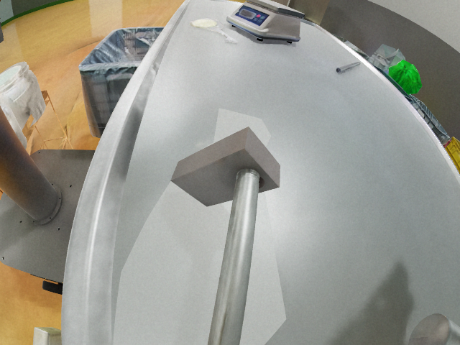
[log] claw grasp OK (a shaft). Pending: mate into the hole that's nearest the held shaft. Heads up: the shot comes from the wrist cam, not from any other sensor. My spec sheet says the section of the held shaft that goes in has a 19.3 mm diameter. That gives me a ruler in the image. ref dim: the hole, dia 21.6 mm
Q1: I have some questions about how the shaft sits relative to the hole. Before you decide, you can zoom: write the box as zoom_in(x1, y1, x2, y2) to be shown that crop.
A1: zoom_in(190, 110, 310, 230)
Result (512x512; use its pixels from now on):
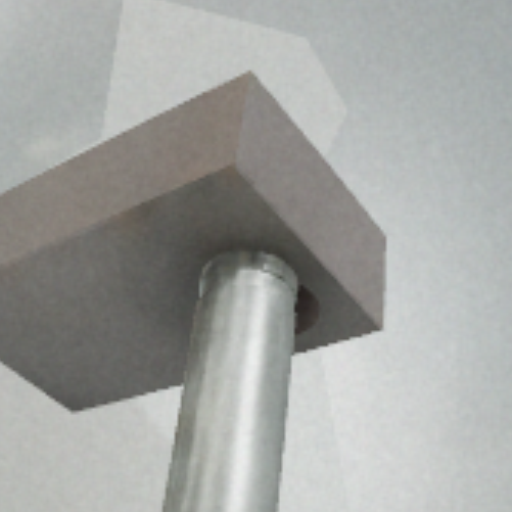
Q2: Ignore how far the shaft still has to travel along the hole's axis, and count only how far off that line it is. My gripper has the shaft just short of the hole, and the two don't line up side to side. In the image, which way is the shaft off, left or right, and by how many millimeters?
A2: Left, 4.5 mm
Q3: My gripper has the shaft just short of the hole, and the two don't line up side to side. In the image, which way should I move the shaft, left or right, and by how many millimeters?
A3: Right, 4.5 mm
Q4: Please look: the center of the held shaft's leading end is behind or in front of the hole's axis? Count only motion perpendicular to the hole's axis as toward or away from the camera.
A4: in front
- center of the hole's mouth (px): [268, 307]
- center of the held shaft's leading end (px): [250, 277]
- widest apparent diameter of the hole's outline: 104 px
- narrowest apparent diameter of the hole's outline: 61 px
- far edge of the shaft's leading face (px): [246, 306]
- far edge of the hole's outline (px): [263, 336]
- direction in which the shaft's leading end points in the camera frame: [0.15, -0.78, 0.61]
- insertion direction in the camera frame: [0.17, -0.78, 0.61]
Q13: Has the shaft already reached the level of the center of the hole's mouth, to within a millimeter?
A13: yes
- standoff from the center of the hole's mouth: 0.3 mm
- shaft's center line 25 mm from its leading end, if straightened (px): [234, 385]
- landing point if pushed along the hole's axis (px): [250, 276]
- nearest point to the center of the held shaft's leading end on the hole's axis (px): [268, 309]
